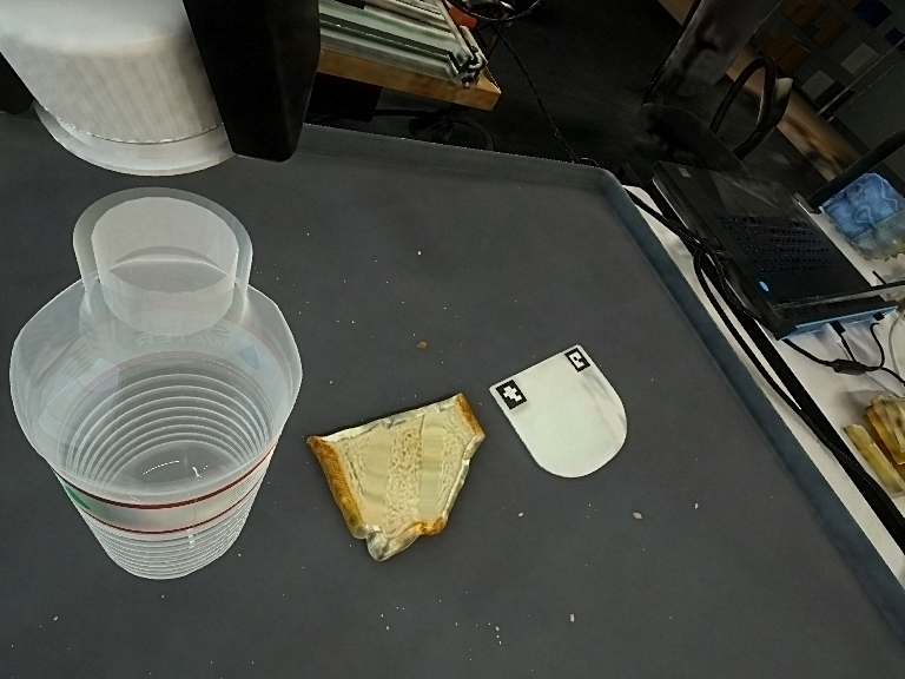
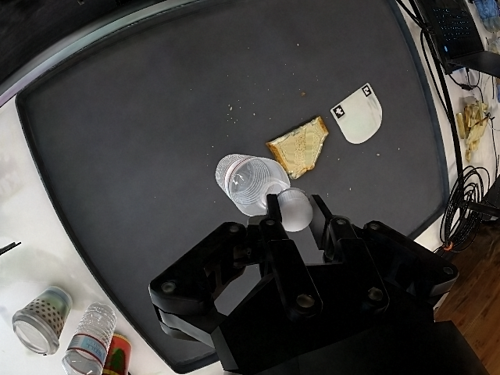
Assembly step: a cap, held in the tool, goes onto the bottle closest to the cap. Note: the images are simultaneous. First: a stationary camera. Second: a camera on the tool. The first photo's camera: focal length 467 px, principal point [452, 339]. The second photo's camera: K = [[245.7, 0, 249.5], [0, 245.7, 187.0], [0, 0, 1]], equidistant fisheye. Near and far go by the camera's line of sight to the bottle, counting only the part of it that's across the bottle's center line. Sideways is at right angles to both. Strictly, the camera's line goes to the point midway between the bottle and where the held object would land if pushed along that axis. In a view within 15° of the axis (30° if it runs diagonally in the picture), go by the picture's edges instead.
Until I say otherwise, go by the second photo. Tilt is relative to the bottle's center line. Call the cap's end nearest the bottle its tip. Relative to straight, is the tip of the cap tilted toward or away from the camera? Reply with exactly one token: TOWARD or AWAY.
AWAY
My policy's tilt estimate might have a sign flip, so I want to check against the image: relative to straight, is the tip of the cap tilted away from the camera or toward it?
The tip is tilted away from the camera.
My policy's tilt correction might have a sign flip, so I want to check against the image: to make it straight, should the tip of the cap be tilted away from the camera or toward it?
The tip should be tilted toward the camera.
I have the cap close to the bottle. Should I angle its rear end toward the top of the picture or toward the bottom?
Top
